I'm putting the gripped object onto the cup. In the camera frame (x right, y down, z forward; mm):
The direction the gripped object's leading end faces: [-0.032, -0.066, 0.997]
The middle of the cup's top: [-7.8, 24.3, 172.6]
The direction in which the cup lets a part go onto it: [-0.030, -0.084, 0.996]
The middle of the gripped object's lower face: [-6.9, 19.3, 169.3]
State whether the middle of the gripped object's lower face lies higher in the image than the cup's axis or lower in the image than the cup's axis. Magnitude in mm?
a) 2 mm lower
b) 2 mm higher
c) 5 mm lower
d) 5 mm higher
d

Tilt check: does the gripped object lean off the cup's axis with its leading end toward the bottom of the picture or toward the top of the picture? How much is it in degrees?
Down, 1 degree

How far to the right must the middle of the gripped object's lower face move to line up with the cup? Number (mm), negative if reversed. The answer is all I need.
-1
